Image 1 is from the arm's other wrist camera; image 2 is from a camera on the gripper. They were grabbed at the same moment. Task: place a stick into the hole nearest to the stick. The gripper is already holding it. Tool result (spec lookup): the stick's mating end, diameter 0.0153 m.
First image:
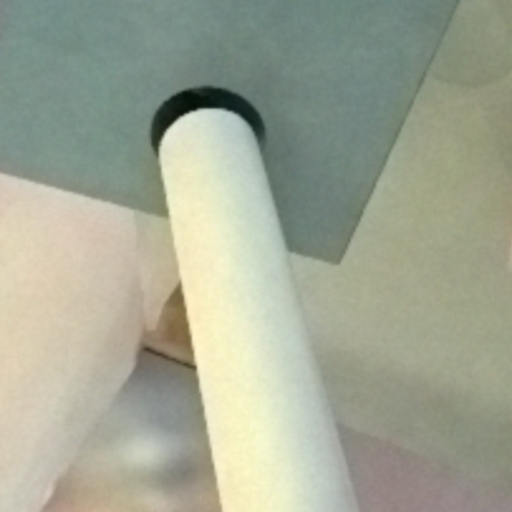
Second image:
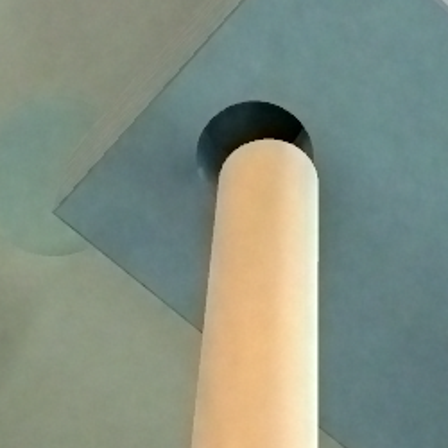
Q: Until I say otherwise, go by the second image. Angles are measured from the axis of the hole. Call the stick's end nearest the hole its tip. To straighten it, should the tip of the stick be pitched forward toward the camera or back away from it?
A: The tip should be pitched back away from the camera.
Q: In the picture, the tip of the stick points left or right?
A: right
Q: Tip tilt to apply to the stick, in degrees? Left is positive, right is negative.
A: +2.3°
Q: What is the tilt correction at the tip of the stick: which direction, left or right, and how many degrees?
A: Left, 2.3°
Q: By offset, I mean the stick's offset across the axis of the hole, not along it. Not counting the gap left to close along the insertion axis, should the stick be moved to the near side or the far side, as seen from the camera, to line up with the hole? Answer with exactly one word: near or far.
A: near
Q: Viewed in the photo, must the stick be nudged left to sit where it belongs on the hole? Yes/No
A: Yes
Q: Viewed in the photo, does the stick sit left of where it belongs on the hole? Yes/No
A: No
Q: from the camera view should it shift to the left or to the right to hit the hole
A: to the left
